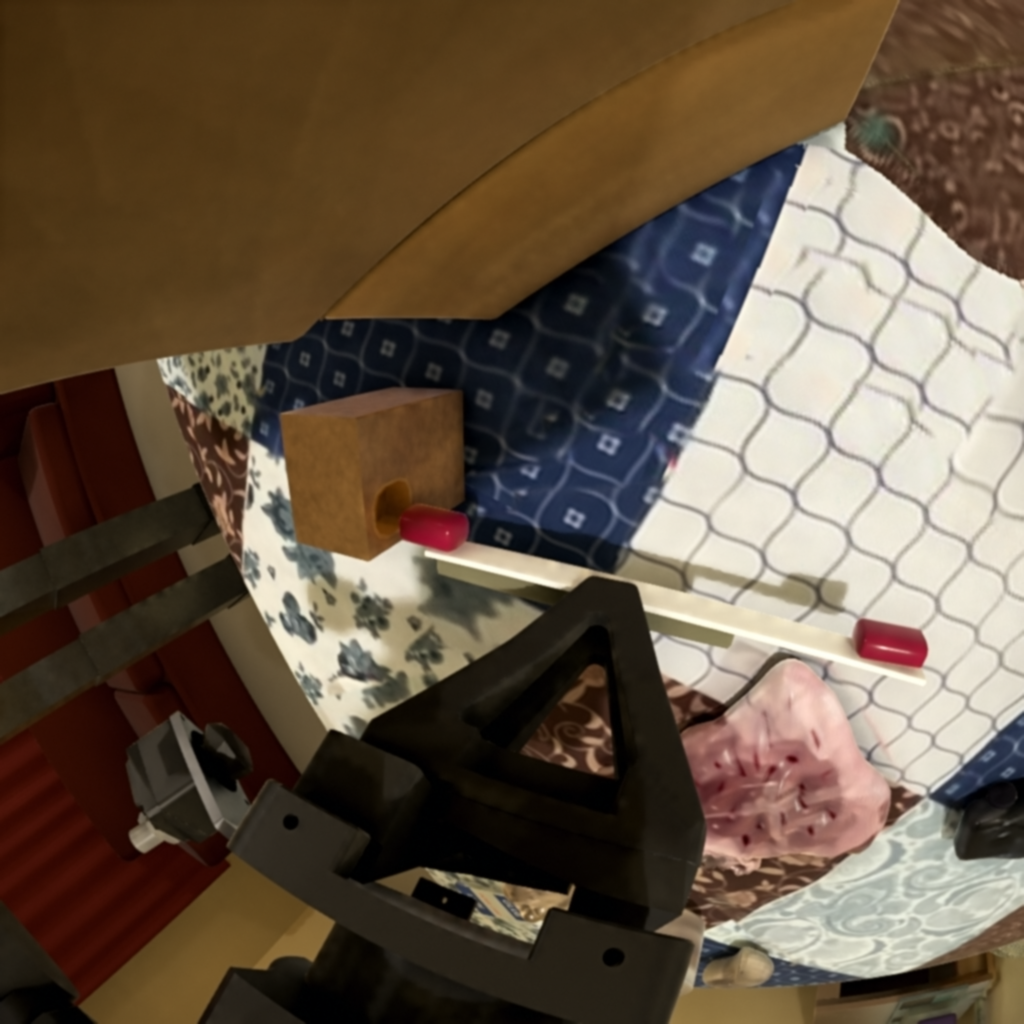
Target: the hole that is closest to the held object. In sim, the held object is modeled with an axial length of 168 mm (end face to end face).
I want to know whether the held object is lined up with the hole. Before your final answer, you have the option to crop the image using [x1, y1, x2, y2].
[290, 390, 540, 640]
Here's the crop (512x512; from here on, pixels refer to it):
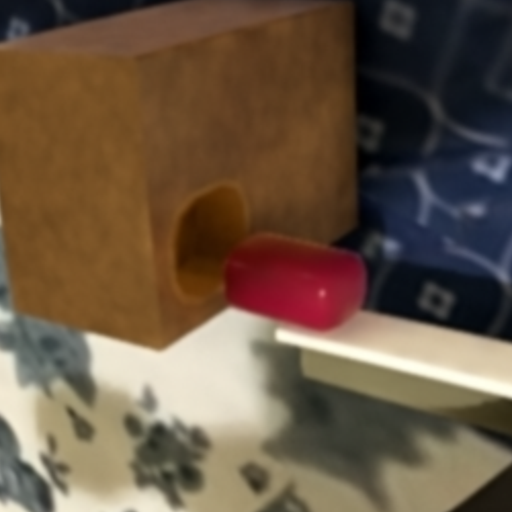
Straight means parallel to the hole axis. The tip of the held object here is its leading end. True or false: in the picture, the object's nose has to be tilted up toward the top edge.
False
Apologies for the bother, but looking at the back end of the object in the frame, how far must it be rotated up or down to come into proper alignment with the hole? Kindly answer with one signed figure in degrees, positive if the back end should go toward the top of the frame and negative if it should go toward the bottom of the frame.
+3°
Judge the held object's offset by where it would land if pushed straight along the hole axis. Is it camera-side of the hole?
No.
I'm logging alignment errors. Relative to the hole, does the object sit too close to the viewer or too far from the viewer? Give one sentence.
It sits too far from the viewer.
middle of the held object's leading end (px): (242, 268)
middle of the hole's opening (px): (211, 241)
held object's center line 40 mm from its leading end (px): (467, 326)
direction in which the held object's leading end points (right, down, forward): [-0.91, -0.21, 0.36]
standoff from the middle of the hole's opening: 4.1 mm
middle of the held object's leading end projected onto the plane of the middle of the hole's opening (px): (222, 264)
